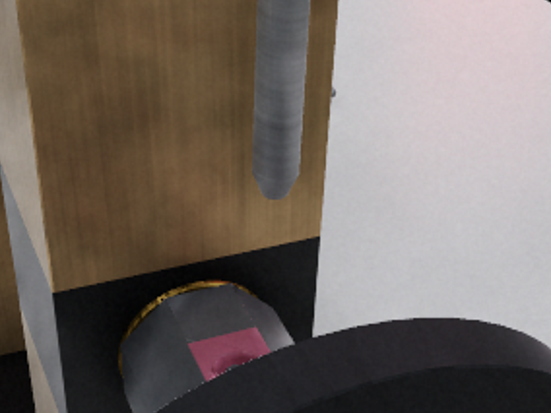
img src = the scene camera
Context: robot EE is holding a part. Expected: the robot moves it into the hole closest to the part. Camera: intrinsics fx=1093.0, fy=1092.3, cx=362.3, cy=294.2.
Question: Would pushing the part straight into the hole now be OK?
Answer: No. Shift the part 3.8 mm to the left and 0.7 mm nearer to the camera. Then push it straight in.

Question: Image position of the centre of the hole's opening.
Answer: (241, 370)

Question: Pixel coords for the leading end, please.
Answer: (274, 193)

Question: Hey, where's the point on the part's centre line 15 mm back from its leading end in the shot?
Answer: (279, 92)

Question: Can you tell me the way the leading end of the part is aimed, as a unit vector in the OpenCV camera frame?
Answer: [-0.09, 0.76, 0.64]

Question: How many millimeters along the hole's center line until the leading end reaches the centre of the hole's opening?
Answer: 31.1 mm

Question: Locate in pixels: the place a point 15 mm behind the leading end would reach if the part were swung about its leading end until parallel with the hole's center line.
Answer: (278, 91)

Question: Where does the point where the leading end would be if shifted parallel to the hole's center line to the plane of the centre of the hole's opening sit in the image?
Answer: (267, 367)

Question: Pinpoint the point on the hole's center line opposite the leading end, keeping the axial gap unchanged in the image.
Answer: (245, 195)
